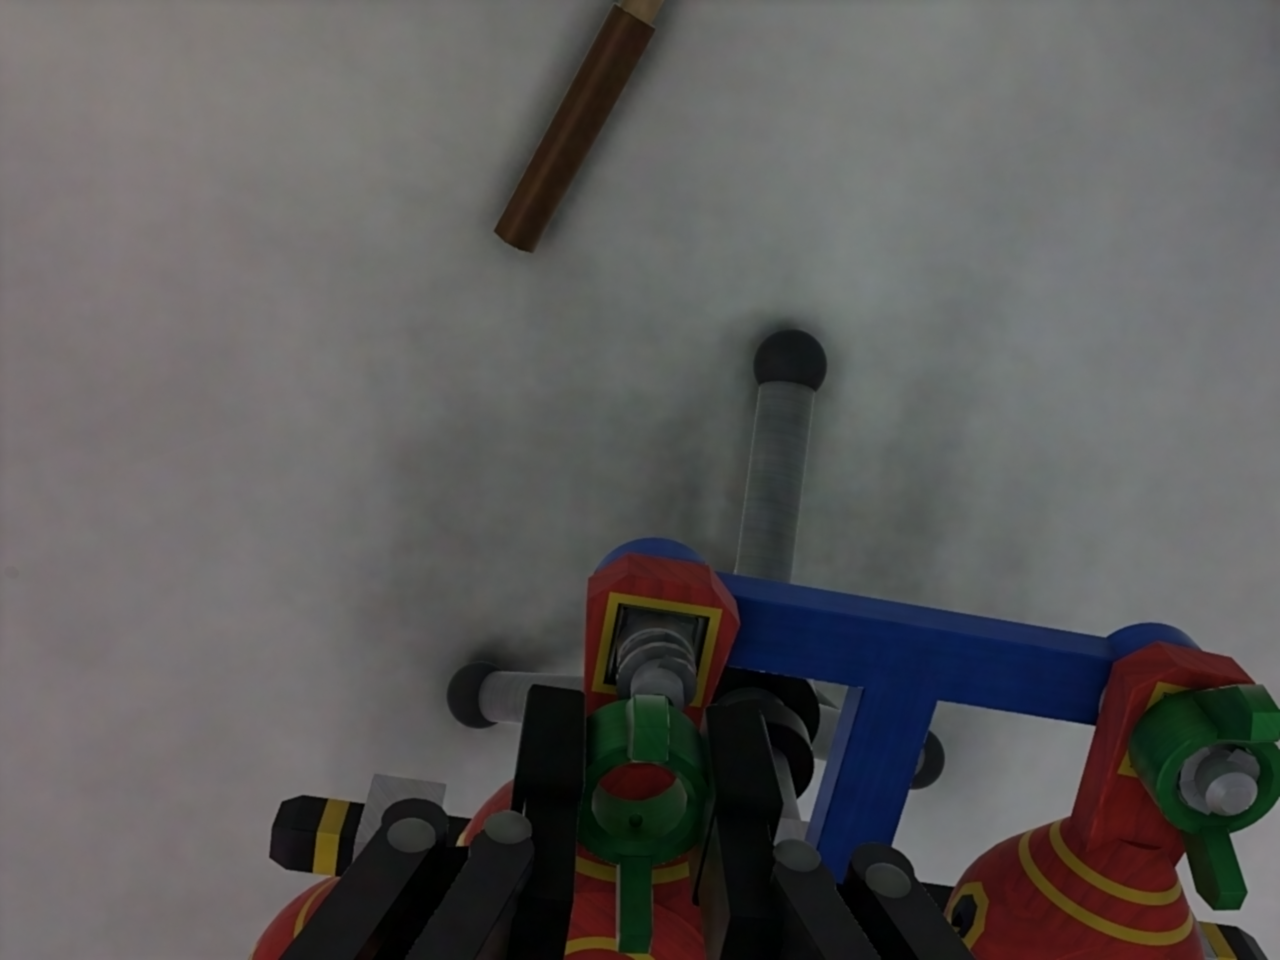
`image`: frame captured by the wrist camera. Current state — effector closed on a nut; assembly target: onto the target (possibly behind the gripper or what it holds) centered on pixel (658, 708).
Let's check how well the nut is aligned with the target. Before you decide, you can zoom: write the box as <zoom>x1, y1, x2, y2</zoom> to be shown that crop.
<zoom>490, 640, 750, 900</zoom>
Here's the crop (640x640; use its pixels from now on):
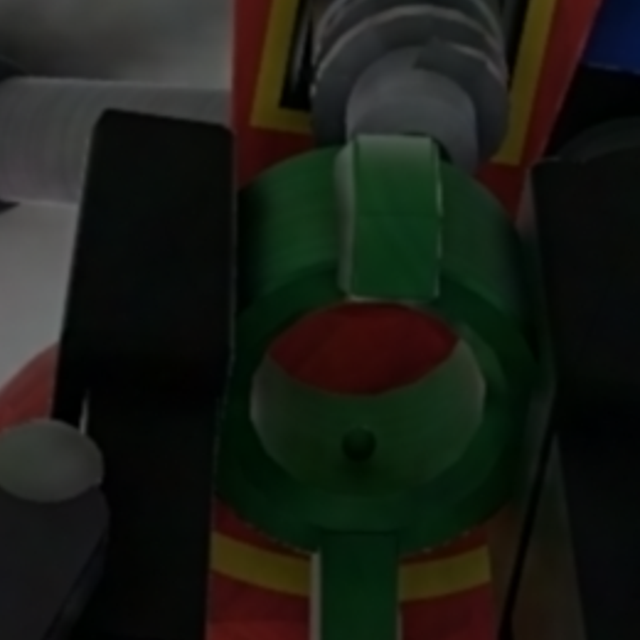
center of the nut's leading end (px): [359, 287]
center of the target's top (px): [413, 168]
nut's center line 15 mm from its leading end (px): [372, 465]
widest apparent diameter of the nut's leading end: 341 px
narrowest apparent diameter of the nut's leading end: 289 px
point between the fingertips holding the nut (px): [357, 290]
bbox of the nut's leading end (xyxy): [188, 139, 530, 430]
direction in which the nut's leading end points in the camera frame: [-0.04, -0.36, 0.93]
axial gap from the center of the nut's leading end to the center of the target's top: 0.34 cm
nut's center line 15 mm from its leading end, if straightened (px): [368, 475]
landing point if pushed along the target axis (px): [358, 249]
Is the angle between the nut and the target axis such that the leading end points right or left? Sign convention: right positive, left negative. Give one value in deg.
-1
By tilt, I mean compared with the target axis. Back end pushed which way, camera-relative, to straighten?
Away from the camera.
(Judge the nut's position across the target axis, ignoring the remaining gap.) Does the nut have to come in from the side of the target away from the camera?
Yes
